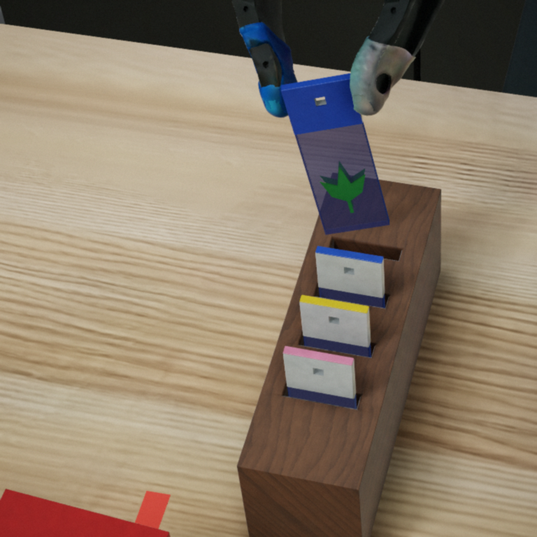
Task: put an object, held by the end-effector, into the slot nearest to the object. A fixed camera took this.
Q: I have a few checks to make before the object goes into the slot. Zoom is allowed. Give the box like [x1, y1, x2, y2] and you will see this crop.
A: [160, 40, 480, 360]
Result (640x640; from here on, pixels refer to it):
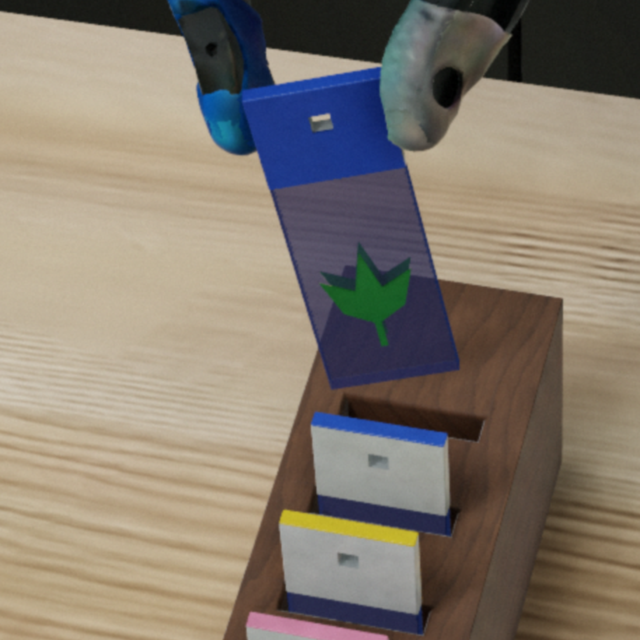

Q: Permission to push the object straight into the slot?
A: Not yet. Tilt the object's top 9 degrees right and 6 degrees towards the camera, pivoting on its bottom. Twist it 15 degrees clockwise, as seen from its top. Move the object 3 mm right. Then slide it straight in.

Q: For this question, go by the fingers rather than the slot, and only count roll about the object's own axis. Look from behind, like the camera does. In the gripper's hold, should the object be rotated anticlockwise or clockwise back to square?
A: It should be rotated clockwise by 15 degrees.

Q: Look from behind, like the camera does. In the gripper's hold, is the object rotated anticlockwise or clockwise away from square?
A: It's rotated anticlockwise by 15 degrees.

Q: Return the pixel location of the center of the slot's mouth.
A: (412, 417)

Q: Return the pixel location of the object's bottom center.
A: (395, 375)

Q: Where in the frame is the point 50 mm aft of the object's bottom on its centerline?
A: (341, 188)

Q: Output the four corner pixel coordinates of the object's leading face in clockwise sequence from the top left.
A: (331, 379), (459, 359), (459, 370), (331, 390)

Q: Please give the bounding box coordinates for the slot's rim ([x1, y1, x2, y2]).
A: [338, 393, 486, 441]

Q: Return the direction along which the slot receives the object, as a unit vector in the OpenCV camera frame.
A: [0.08, 0.62, 0.78]

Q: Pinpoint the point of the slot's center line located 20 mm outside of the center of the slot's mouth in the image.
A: (408, 353)

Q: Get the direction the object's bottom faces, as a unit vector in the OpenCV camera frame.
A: [0.24, 0.68, 0.69]

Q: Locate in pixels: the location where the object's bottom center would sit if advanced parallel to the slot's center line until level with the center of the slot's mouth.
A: (397, 417)
